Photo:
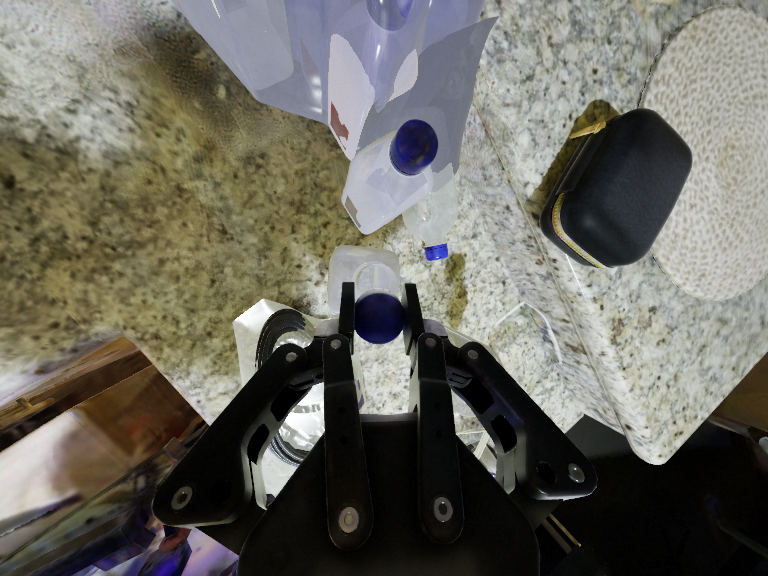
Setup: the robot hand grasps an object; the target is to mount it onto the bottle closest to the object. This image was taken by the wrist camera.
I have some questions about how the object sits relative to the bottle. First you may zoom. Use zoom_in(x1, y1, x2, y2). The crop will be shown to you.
zoom_in(300, 230, 450, 380)
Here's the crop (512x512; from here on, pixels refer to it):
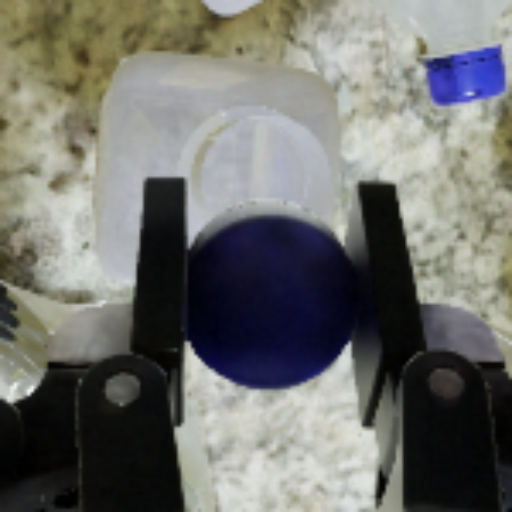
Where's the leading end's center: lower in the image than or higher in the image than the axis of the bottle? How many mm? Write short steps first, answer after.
Leading end at [265, 280], bottle at [267, 181]
Gap along the axis ≈ 9.1 mm
Pushed straight on, it lands at [255, 272]
Its miss has a component of 90.2 px toward the bottom of the picture
Scale that way ≈ 5.09 px/mm
Offset = 90.2 / 5.09 = 17.7 mm
=> 17.7 mm lower
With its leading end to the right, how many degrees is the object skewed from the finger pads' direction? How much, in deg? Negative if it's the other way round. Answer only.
1
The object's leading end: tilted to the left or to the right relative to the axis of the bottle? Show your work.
Leading end at [265, 280]
20 mm back along its center line: [271, 313]
If it were straight, that would be at [292, 301]
The difference has a component of 20.4 px to the left
At about 6.02 px/mm, that's 20.4 / 6.02 = 3.4 mm
Its rear end leans asin(3.4 / 20) = 10° that way, so its leading end points to the right
=> right
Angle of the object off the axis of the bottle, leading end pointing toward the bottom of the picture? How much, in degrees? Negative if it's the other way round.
-5
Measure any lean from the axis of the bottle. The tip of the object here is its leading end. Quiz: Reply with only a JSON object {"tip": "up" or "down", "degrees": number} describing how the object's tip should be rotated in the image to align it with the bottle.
{"tip": "down", "degrees": 5}
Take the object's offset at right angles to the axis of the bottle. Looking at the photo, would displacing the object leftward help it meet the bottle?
No
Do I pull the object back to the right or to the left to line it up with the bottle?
right
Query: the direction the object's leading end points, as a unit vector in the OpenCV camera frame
[-0.08, -0.17, 0.98]
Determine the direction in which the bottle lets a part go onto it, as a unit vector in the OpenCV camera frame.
[-0.25, -0.07, 0.97]
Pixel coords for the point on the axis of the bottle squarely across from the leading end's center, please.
[278, 184]
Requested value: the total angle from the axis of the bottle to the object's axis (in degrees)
11
